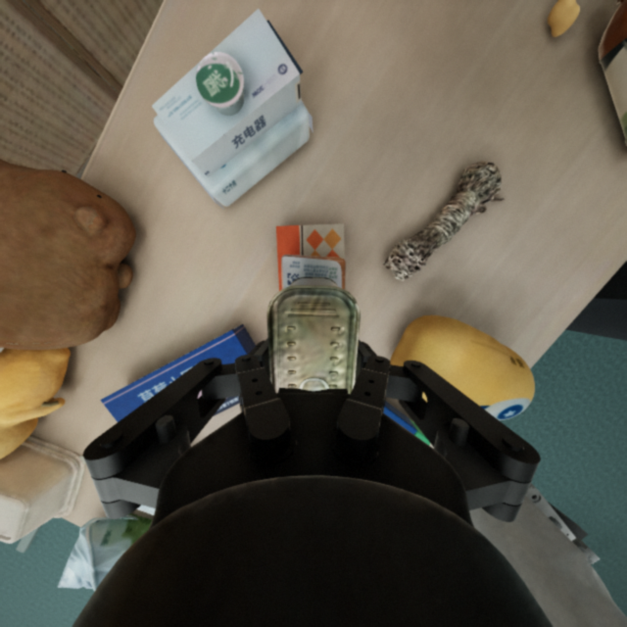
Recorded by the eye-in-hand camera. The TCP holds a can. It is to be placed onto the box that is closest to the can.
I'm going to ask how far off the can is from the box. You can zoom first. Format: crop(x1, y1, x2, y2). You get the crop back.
crop(170, 150, 490, 470)
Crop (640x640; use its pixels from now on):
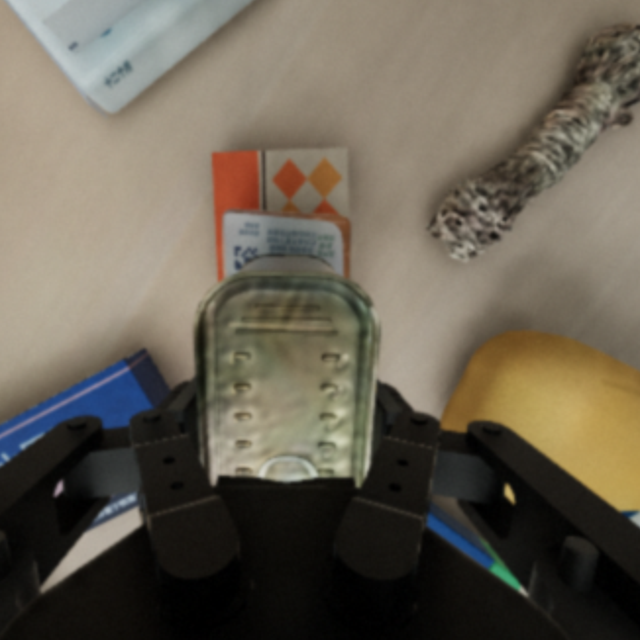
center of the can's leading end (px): (286, 347)
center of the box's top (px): (285, 330)
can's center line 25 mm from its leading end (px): (286, 364)
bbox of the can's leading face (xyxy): [235, 253, 339, 429]
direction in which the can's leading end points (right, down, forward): [0.00, -0.27, 0.96]
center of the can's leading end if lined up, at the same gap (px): (285, 348)
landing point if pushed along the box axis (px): (286, 329)
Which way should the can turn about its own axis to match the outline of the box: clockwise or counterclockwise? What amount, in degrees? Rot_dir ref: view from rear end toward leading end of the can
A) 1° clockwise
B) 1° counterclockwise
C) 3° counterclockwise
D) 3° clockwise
C
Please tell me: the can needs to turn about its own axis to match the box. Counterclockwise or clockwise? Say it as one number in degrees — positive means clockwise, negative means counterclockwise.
-3
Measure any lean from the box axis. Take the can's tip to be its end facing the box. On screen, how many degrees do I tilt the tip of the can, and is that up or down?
7°, down
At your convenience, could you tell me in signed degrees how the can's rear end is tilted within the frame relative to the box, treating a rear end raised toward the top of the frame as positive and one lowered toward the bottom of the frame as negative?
-7°
